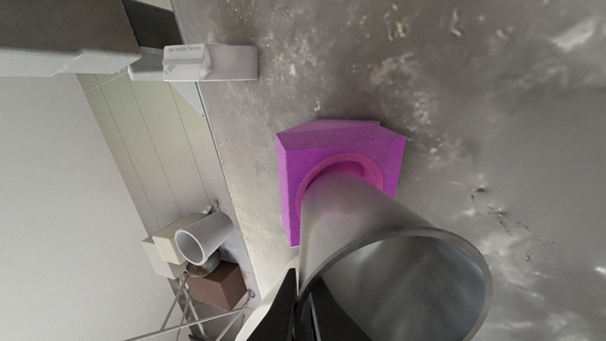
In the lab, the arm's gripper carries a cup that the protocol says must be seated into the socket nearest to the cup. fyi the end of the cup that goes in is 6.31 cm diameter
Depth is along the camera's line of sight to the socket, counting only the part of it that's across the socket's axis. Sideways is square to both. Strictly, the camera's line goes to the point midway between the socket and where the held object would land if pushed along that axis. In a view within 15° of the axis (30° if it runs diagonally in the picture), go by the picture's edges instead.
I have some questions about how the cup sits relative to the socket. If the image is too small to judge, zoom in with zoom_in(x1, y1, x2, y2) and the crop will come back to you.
zoom_in(180, 71, 450, 341)
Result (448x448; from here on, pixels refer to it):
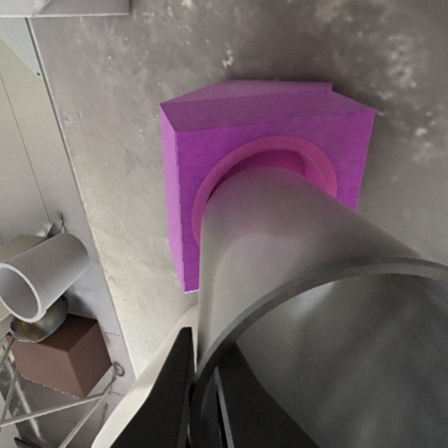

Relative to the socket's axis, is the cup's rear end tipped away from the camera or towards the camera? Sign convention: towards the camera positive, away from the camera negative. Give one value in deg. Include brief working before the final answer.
If it were straight, the cup would be seen about 42° from end-on
It's seen about 30° from end-on
Its rear end leans 42 - 30 = 12° towards the camera, so its leading end points away from the camera
Final answer: 12

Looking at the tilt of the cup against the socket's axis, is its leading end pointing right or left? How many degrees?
4° right

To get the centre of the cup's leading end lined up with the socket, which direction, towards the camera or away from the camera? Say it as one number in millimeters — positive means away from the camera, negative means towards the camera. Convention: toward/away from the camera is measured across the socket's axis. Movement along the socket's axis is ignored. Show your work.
Leading end at (261, 221), socket at (267, 209)
Gap along the axis ≈ 9.6 mm
Pushed straight in, it lands at (253, 210)
Its miss has a component of 6.6 px towards the camera
Scale that way ≈ 1.51 px/mm
Offset = 6.6 / 1.51 = 4.4 mm
Final answer: 4.4

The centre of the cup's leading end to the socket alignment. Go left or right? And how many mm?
6.1 mm right

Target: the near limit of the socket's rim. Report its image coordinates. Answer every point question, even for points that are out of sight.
(234, 164)

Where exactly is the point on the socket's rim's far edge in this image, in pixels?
(294, 246)

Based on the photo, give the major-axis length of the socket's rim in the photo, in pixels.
131

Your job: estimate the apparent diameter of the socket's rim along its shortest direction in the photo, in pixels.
101

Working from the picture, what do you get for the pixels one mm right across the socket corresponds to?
1.9

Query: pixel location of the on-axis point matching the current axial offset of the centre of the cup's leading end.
(275, 219)

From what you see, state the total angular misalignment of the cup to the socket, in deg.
12
